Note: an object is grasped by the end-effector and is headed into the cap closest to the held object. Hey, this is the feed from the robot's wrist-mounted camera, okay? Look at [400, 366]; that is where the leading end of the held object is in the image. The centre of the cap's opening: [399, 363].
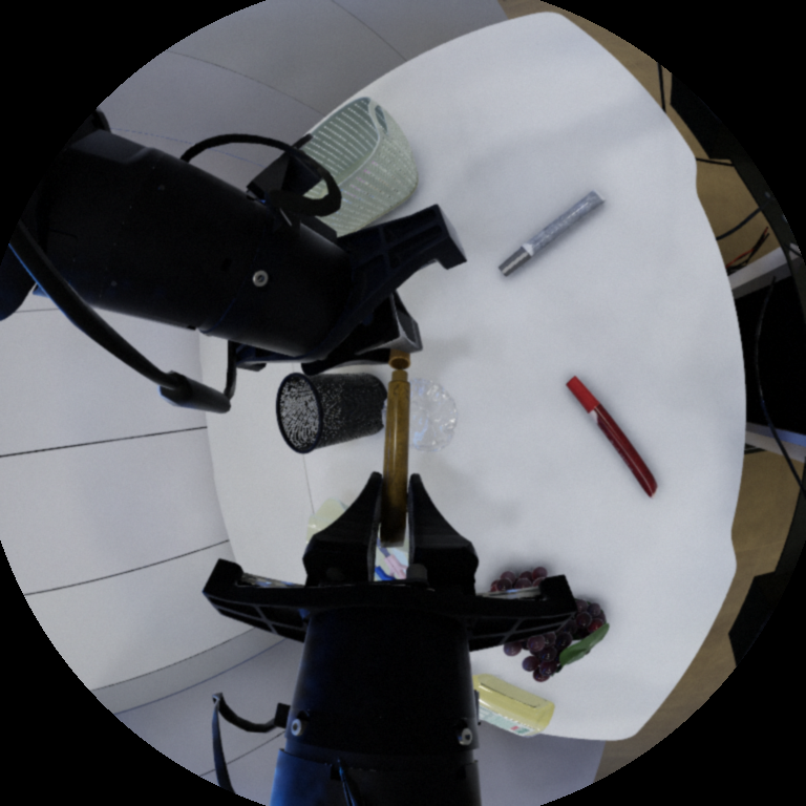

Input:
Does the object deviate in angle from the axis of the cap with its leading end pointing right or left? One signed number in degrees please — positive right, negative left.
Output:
0

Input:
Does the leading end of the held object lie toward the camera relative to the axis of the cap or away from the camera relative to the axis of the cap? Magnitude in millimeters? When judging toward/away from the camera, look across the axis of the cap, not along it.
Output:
toward, 0.4 mm

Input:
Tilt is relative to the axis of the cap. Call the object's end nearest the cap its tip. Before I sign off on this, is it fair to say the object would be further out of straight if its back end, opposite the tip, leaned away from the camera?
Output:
Yes

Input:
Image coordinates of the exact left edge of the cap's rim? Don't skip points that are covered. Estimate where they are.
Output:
[390, 363]

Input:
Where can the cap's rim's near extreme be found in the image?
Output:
[400, 358]

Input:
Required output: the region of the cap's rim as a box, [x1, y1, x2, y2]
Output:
[390, 358, 408, 368]

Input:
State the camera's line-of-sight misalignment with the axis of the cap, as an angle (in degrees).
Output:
53°

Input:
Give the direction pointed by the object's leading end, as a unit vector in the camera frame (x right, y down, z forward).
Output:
[0.04, -0.92, 0.38]

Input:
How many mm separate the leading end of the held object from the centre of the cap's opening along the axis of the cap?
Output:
2.5 mm

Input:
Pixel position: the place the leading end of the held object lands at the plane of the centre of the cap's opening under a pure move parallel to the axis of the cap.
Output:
[400, 363]

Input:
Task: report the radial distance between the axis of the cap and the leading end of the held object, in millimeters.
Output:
0.6 mm
